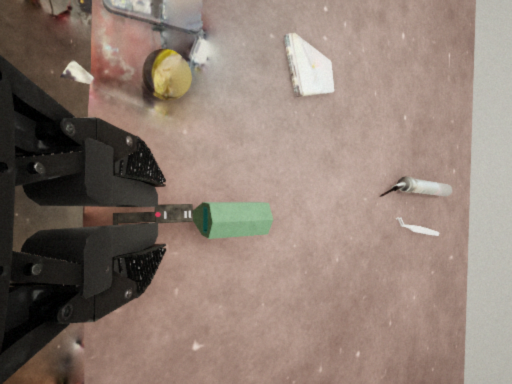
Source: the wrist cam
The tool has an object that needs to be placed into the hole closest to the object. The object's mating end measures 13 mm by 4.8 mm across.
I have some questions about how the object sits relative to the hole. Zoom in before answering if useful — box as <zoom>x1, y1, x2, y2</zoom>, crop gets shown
<zoom>110, 150, 230, 270</zoom>
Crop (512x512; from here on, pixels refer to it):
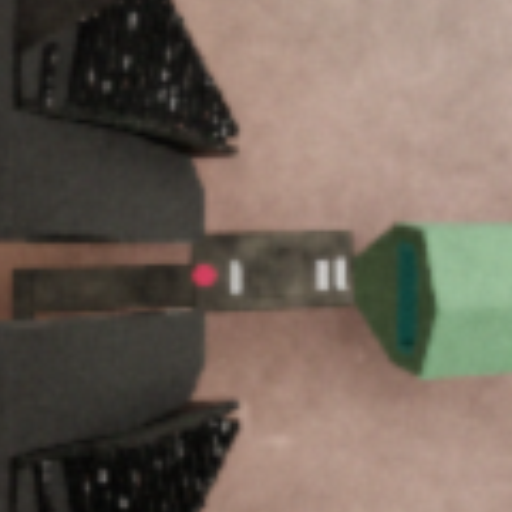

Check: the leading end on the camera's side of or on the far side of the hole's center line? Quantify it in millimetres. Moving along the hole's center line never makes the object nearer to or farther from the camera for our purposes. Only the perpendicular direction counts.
0.0 mm

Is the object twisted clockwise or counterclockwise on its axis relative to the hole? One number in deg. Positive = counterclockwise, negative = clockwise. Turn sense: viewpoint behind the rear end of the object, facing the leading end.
9

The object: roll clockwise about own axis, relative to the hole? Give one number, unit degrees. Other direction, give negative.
-9

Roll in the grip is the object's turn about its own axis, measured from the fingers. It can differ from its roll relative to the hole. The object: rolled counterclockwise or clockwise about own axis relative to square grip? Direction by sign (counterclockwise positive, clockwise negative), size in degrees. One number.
2
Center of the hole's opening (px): x=407, y=298
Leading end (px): x=352, y=268
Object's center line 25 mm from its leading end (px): x=197, y=273
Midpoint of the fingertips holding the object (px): x=176, y=276
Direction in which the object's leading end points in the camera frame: [0.93, 0.00, 0.38]
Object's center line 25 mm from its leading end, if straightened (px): x=199, y=272
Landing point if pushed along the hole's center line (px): x=406, y=267
